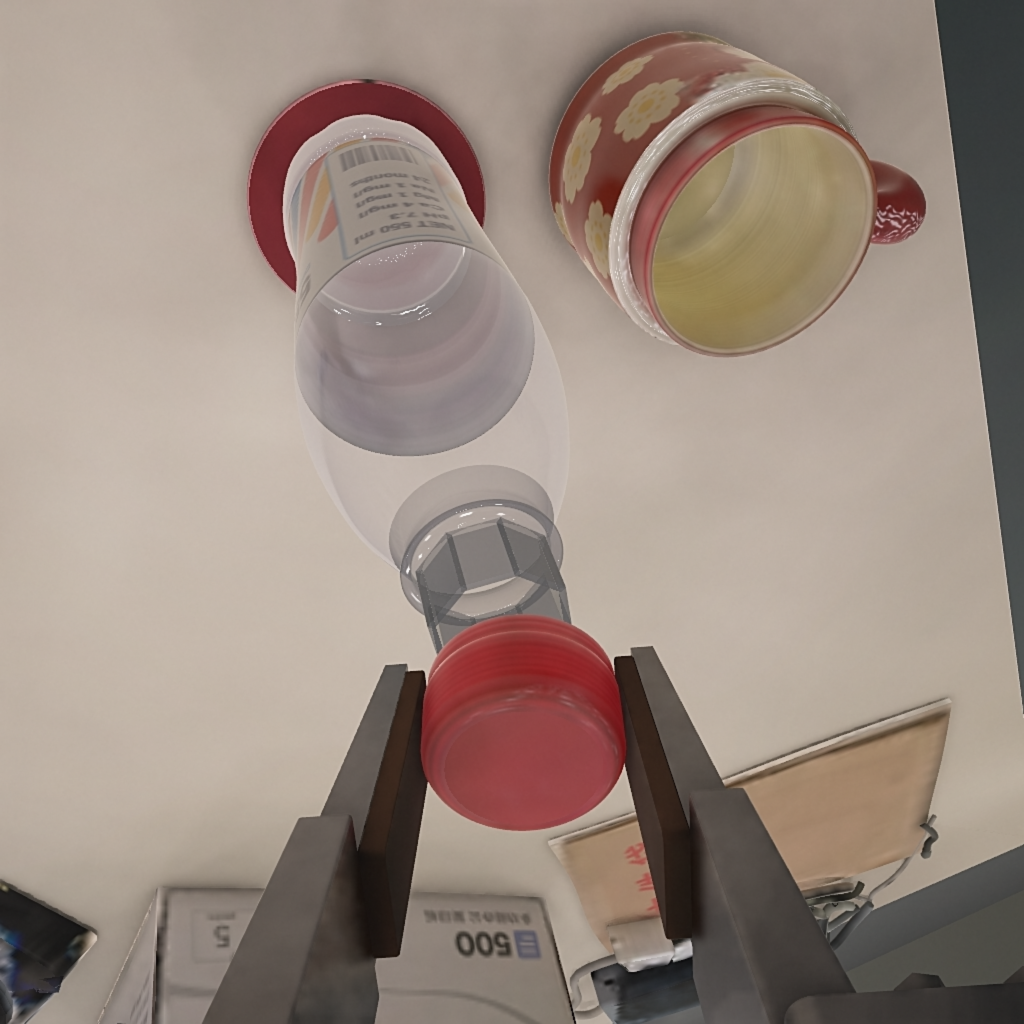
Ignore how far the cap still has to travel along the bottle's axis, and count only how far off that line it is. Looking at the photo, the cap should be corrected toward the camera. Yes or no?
Yes
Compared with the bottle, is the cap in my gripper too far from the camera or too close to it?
It's too far from the camera.
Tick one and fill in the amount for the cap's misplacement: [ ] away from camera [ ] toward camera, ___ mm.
Away from camera, 2.8 mm
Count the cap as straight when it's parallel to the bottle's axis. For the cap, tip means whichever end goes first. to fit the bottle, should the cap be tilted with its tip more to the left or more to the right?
left
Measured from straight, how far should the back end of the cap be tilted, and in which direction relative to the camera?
13°, away from the camera
